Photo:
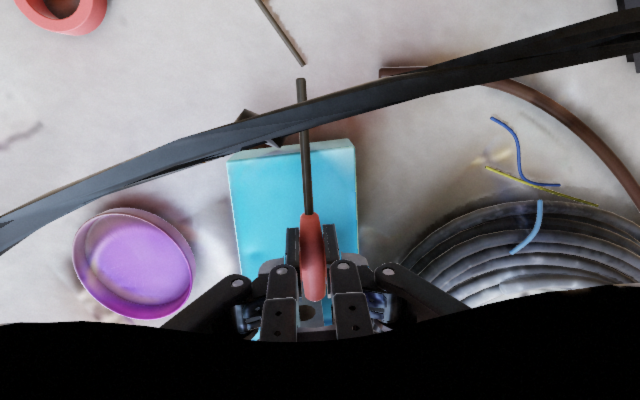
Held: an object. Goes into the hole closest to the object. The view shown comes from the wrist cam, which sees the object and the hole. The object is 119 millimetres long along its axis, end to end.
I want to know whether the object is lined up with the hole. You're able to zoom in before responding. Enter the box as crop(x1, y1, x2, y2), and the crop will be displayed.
crop(210, 200, 360, 350)
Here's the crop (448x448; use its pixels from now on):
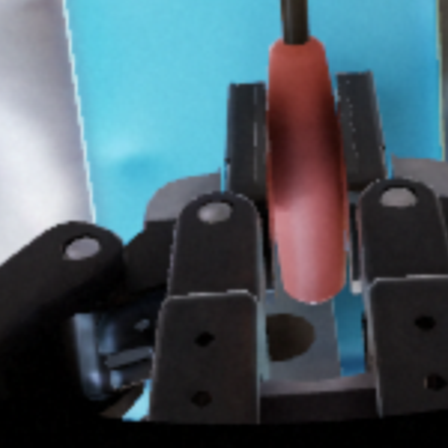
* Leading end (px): (314, 290)
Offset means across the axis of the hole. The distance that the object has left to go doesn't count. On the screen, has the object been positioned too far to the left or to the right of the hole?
It has been positioned too far to the right.
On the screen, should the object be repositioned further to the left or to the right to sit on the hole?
It should be repositioned further to the left.
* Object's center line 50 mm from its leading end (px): (298, 46)
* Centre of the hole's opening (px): (277, 336)
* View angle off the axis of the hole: 54°
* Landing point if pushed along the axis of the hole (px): (318, 343)
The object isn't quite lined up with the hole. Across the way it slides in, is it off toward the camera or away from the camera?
toward
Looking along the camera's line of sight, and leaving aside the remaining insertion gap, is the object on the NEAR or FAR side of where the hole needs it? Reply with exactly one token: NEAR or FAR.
NEAR
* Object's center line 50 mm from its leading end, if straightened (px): (296, 48)
